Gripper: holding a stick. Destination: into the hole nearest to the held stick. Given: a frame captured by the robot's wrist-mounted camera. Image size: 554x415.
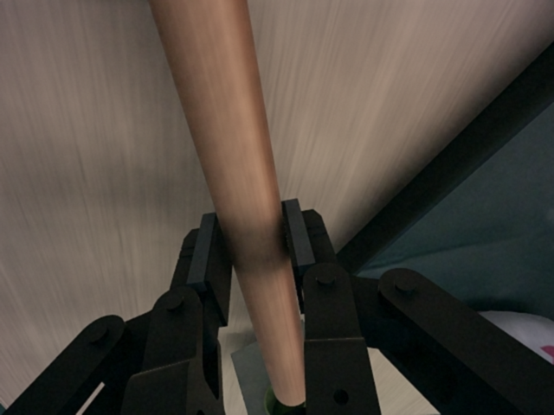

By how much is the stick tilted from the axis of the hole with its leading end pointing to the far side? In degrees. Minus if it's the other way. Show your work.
If it were straight, the stick would be seen about 22° from end-on
It's seen about 25° from end-on
Its back end leans 25 - 22 = 3° to the far side, so its leading end points to the near side
Answer: -3
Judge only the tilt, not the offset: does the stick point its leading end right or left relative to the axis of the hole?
Left
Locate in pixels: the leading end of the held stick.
[292, 385]
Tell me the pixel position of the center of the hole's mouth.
[285, 399]
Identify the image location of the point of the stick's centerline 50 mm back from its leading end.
[281, 339]
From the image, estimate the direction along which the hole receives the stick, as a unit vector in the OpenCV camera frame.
[0.16, 0.77, 0.62]
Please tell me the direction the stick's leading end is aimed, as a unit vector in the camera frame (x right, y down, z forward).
[0.14, 0.81, 0.57]
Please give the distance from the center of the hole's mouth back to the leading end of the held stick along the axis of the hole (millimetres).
17.9 mm
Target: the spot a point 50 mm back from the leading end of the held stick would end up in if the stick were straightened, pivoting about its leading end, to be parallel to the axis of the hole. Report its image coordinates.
[279, 346]
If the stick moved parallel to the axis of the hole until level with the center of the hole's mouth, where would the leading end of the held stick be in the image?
[296, 397]
